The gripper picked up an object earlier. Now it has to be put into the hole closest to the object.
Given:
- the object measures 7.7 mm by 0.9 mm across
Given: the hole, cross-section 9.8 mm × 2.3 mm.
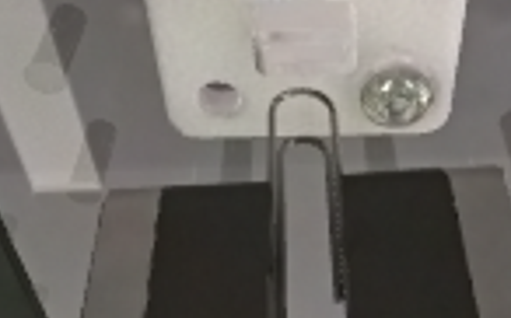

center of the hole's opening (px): (305, 53)
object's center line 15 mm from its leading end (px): (305, 189)
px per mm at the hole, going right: 8.3
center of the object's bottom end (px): (301, 88)
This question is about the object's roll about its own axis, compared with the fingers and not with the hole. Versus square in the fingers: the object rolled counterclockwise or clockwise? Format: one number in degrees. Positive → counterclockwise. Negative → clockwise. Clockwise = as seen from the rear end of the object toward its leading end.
-6
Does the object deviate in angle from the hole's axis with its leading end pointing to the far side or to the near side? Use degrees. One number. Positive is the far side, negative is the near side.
-1
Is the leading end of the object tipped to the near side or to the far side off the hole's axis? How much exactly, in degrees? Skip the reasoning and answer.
1° to the near side
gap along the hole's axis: 5.6 mm
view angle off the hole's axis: 38°
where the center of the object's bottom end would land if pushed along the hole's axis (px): (301, 58)
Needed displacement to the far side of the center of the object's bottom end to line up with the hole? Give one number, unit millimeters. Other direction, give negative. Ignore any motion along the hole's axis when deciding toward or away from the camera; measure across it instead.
-0.8
